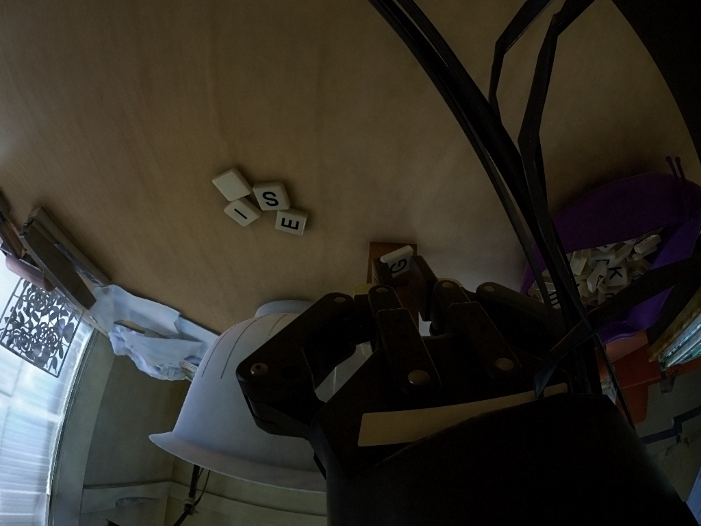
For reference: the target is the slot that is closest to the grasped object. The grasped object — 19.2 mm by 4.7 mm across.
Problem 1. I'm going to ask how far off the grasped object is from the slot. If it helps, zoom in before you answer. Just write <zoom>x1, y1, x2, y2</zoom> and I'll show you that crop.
<zoom>350, 220, 450, 320</zoom>
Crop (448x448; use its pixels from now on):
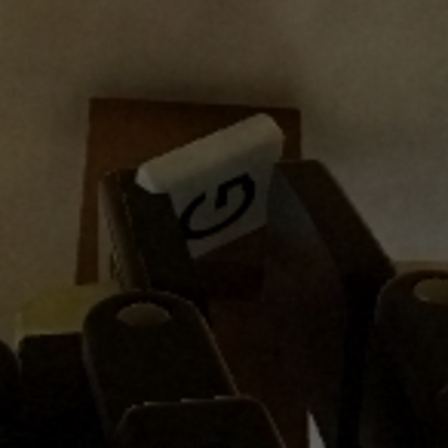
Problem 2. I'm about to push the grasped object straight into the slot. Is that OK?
No. Roll the grasped object 32 degrees clockwise, as seen from its rear end. Then guide it straight in.
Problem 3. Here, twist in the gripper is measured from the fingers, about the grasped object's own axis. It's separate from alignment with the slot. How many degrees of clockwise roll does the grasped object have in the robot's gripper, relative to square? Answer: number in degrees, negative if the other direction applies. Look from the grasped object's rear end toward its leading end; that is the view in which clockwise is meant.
-23
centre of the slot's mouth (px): (193, 278)
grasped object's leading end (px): (201, 240)
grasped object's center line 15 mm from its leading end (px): (210, 169)
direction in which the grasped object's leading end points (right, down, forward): [0.05, 0.61, 0.79]
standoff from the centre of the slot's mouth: 9.3 mm
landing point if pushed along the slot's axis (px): (196, 279)
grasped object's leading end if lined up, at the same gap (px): (198, 239)
